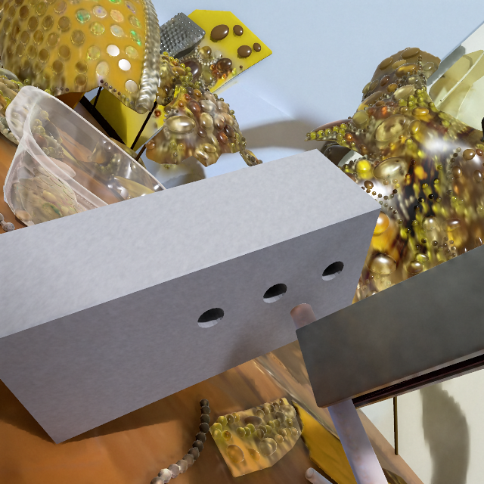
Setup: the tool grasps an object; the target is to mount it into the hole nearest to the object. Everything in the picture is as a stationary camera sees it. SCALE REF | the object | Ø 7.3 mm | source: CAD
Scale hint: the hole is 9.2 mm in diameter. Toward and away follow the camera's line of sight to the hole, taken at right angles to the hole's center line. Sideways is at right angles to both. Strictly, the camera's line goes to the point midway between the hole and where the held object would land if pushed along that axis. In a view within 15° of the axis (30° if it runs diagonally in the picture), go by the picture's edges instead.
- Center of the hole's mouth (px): (275, 293)
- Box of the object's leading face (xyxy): [289, 302, 310, 314]
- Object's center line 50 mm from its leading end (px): (369, 475)
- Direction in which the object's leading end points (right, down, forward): [-0.27, -0.75, 0.60]
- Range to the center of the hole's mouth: 13.8 cm
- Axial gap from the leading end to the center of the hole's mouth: 8 mm
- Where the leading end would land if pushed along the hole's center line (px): (287, 290)
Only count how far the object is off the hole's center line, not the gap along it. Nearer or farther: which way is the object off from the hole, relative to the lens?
Farther
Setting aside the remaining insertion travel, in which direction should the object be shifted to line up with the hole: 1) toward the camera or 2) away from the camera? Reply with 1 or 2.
1
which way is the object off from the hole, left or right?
right
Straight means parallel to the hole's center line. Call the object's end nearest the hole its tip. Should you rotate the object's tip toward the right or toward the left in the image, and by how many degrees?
Toward the left, 11.8°
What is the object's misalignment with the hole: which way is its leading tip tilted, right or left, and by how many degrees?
Right, 11.8 degrees
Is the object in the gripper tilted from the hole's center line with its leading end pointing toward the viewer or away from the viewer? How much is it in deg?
Toward, 2.3°
